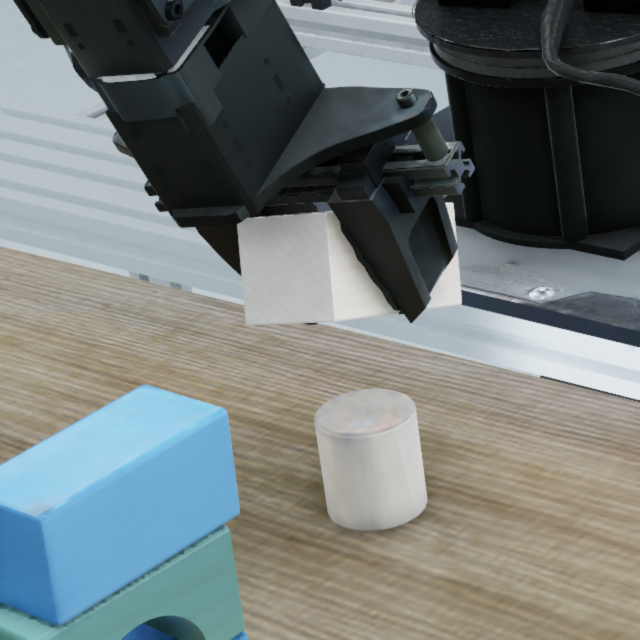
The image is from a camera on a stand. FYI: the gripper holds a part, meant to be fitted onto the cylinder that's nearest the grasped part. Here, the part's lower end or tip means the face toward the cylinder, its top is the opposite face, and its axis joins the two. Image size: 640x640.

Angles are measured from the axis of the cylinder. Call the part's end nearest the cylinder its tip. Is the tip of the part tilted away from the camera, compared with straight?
No
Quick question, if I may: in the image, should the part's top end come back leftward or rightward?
It should come back 4° leftward.
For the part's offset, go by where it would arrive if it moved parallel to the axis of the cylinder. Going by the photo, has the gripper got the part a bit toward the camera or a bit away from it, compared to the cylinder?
A bit toward the camera, 1.4 mm.
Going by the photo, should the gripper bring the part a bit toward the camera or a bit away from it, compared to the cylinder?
A bit away from the camera, 1.4 mm.
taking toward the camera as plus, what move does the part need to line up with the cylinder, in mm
-1.4 mm
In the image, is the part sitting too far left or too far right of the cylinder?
Right
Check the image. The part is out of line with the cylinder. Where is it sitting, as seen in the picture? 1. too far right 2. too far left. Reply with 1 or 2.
1
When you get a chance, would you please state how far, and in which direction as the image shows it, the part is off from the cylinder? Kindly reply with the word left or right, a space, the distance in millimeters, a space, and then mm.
right 1.4 mm
